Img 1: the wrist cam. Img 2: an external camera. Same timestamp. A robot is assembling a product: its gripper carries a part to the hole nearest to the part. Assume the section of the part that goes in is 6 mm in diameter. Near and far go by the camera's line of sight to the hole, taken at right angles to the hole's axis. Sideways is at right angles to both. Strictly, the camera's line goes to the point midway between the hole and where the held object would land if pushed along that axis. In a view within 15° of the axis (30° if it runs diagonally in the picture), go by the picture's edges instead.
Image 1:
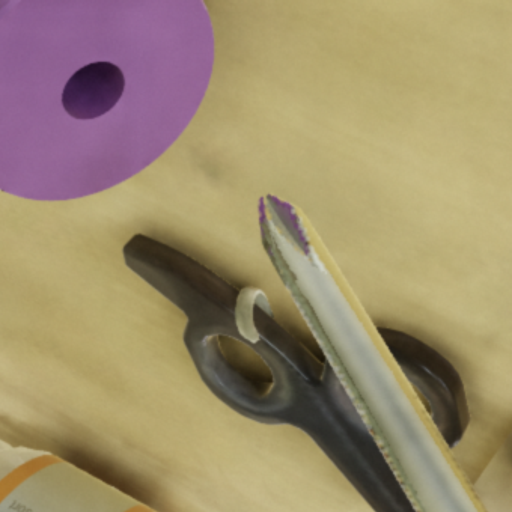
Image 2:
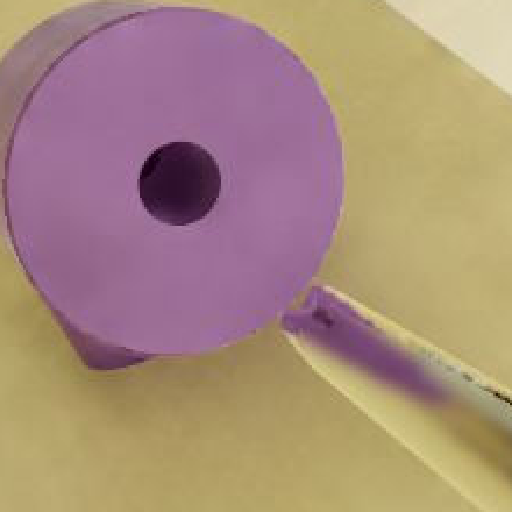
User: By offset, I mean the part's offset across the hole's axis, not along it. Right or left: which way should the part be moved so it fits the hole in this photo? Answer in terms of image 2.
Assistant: left
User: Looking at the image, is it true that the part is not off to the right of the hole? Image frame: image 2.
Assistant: No
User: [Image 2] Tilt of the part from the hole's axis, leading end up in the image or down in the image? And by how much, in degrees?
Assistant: down, 5°
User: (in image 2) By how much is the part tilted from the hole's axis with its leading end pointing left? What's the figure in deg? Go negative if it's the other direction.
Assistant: -6
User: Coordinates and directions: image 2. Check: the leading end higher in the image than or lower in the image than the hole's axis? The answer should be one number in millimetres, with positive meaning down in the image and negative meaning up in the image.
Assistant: 7.4
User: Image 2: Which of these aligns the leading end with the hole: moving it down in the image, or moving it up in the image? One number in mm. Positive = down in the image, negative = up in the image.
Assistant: -7.4
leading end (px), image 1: [266, 200]
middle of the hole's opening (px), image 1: [93, 91]
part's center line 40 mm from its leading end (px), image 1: [439, 491]
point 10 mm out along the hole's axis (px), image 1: [133, 141]
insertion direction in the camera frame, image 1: [-0.56, -0.70, 0.44]
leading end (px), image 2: [306, 315]
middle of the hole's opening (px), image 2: [179, 183]
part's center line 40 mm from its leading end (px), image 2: [461, 422]
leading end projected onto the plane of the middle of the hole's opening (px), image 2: [224, 256]
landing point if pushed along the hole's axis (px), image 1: [156, 71]
